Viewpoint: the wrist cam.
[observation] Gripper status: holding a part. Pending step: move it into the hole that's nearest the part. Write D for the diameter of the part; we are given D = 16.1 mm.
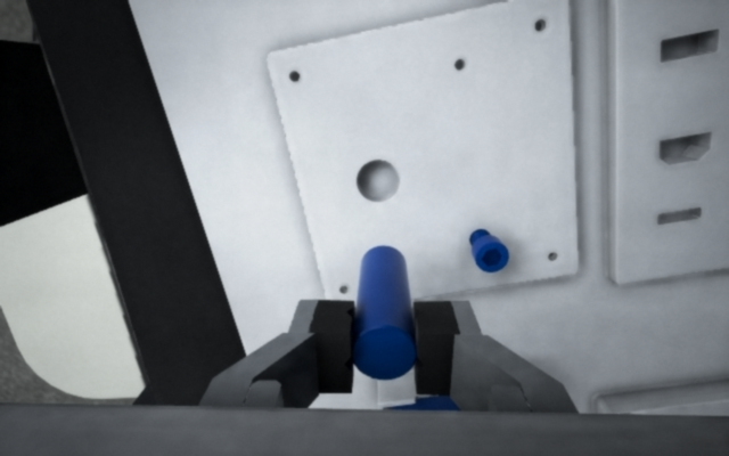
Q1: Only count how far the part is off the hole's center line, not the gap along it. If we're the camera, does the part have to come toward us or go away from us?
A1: toward us

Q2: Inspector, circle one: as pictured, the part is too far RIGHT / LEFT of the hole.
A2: Right

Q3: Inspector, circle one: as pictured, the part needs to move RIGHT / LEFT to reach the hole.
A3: Left

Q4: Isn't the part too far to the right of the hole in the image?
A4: Yes
